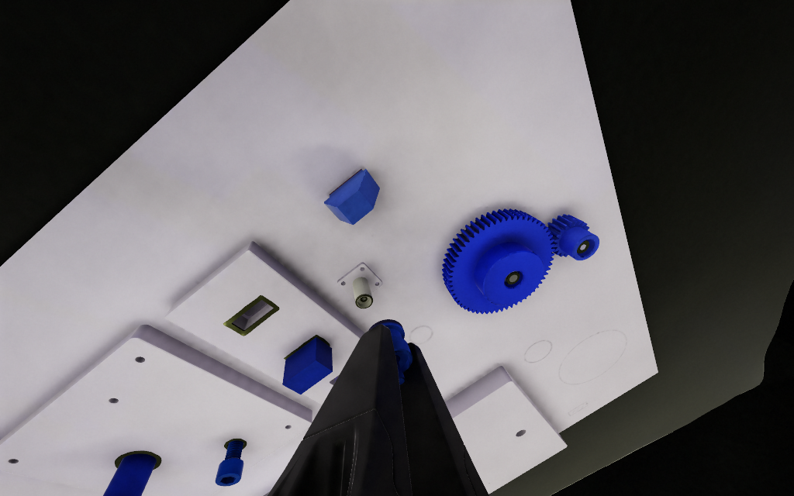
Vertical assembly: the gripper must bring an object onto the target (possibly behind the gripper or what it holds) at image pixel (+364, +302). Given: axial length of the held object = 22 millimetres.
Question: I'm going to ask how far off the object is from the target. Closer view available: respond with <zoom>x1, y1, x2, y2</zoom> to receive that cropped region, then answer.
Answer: <zoom>310, 230, 480, 400</zoom>
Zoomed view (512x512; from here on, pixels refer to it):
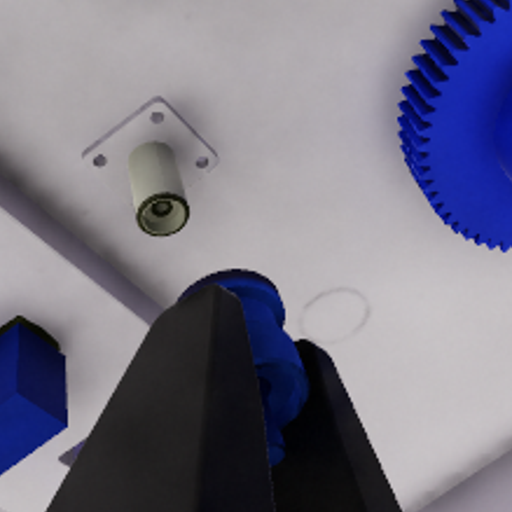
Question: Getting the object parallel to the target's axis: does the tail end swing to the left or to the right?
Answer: left
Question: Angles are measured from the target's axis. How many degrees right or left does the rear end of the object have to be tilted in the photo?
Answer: 2° left.
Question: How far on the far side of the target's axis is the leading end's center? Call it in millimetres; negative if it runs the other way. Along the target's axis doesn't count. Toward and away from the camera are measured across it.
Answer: -3
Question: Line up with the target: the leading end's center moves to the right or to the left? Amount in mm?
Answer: 5 mm left
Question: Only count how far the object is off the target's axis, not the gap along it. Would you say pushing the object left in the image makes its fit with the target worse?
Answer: No
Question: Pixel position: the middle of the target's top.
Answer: [163, 216]
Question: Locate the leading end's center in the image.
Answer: [225, 309]
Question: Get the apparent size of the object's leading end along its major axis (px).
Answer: 113
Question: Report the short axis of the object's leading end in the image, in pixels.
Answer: 80
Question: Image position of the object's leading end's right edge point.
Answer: [279, 293]
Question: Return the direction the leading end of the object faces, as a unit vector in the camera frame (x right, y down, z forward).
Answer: [-0.25, -0.46, 0.85]
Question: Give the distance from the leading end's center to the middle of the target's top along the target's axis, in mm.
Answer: 26
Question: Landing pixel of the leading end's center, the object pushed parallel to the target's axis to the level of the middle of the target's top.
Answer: [193, 190]
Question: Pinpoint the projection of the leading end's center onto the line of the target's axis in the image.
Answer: [189, 339]
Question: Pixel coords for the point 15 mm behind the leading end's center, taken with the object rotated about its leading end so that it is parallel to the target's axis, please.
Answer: [250, 403]
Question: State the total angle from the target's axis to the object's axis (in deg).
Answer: 2
